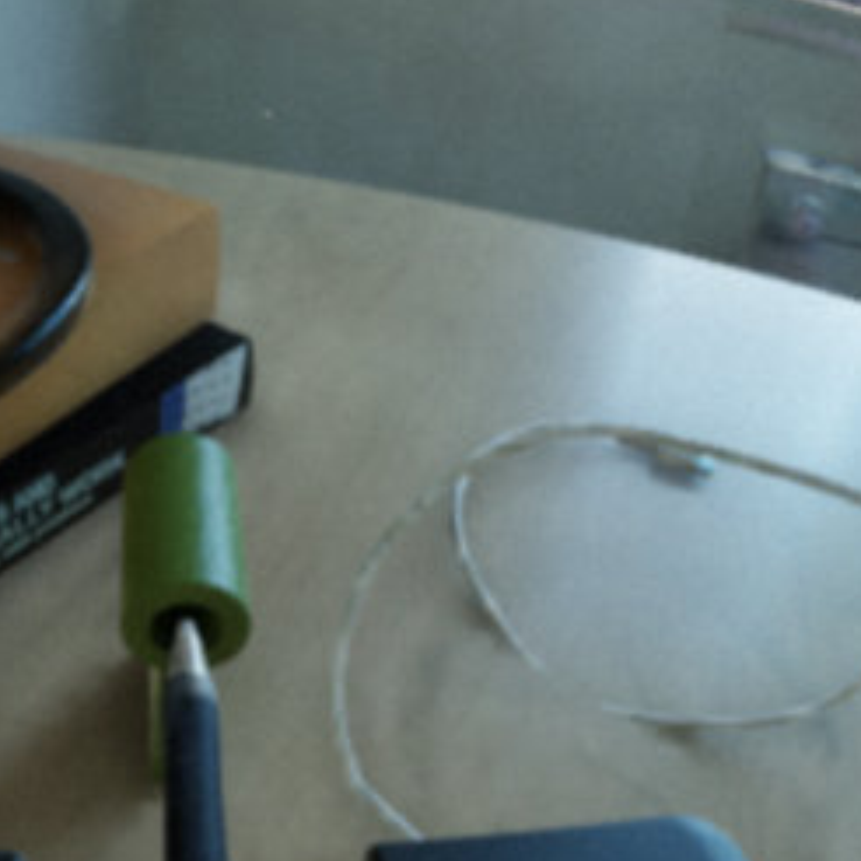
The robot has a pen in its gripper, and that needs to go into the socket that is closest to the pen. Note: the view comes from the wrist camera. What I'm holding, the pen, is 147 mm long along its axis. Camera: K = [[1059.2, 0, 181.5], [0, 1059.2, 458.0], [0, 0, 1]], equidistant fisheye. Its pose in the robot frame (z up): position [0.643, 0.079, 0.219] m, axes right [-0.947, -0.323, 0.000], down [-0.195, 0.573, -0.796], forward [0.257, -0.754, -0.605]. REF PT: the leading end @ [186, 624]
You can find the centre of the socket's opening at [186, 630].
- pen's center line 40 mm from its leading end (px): [189, 794]
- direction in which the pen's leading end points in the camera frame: [-0.01, -0.63, 0.77]
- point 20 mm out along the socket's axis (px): [188, 703]
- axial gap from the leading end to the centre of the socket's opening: 7.8 mm
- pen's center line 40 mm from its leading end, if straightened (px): [192, 789]
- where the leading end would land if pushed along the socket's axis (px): [185, 596]

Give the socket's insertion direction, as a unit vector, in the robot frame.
[0.35, -0.94, 0.00]

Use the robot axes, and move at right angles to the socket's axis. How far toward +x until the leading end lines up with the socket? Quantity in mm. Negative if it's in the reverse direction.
-0.2

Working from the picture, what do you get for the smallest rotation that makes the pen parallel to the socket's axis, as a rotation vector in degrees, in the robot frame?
[2, 1, 1]

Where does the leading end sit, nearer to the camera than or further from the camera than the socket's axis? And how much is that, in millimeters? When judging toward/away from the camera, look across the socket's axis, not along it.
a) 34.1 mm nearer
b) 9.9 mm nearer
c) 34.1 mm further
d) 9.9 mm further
b

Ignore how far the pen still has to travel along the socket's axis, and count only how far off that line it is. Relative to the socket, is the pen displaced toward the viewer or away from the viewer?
Toward the viewer

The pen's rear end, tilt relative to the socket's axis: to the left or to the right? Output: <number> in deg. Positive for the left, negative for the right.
+1

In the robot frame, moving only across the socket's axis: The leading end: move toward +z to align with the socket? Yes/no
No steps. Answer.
no

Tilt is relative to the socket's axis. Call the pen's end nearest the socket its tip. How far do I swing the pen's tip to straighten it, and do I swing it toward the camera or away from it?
2°, away from the camera

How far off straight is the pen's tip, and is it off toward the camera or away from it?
2°, toward the camera
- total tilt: 2°
